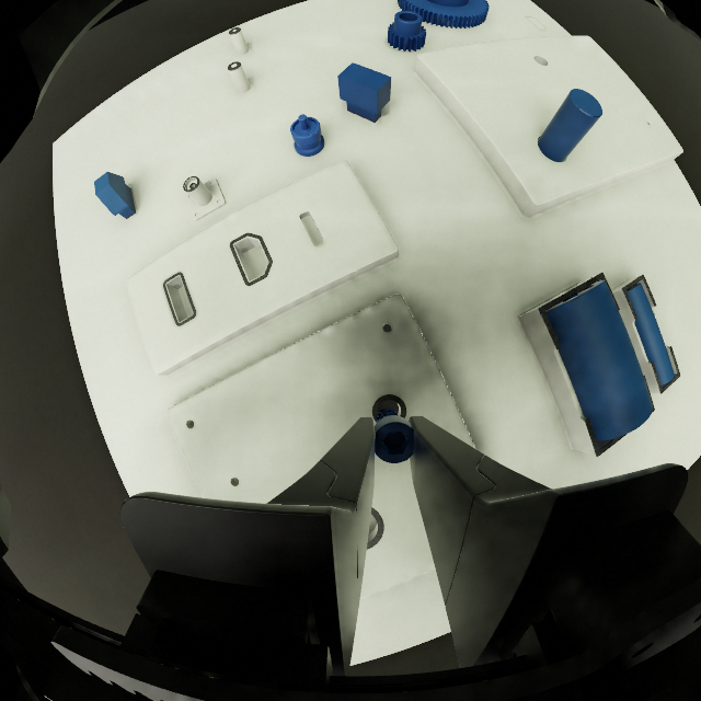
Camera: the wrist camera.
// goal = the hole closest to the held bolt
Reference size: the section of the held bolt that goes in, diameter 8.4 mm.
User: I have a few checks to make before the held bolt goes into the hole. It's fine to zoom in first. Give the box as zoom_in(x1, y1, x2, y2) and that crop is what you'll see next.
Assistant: zoom_in(340, 330, 450, 440)
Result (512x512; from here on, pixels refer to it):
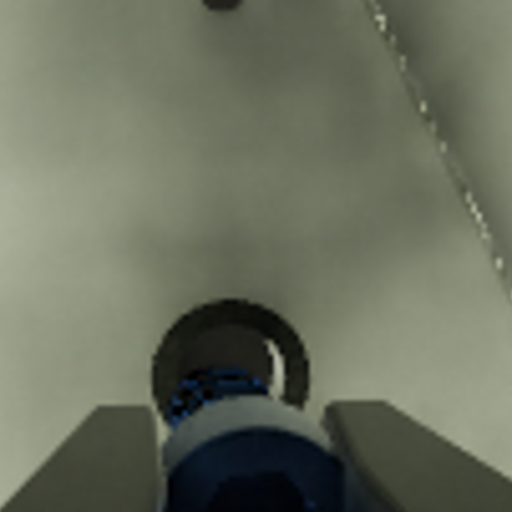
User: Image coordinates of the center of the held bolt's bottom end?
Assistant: x=219, y=413
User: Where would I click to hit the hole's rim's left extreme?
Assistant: x=176, y=379
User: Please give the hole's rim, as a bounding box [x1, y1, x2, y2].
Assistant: [176, 325, 283, 431]
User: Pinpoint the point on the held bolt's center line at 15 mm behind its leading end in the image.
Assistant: x=235, y=463
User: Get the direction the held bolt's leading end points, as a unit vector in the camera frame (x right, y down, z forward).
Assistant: [0.03, -0.05, 1.00]
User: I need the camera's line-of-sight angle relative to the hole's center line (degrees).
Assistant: 6.8 degrees
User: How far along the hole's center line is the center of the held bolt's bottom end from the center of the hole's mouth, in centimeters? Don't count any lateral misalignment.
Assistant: Hard to tell from nearly end-on: about 0.10 to 1.50 cm. A side view would settle it.
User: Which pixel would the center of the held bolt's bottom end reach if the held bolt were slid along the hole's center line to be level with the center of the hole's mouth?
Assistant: x=215, y=404
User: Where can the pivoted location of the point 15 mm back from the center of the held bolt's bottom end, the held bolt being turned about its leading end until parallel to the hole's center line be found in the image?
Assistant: x=230, y=439
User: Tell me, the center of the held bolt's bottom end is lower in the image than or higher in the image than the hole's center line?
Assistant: lower
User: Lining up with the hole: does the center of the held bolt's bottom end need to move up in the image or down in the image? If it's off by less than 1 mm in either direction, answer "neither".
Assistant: up
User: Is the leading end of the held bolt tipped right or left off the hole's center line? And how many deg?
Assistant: left, 1.3 degrees
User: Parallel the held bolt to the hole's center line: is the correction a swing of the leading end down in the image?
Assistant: yes
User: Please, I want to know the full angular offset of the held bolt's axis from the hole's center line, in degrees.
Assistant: 6.9 degrees
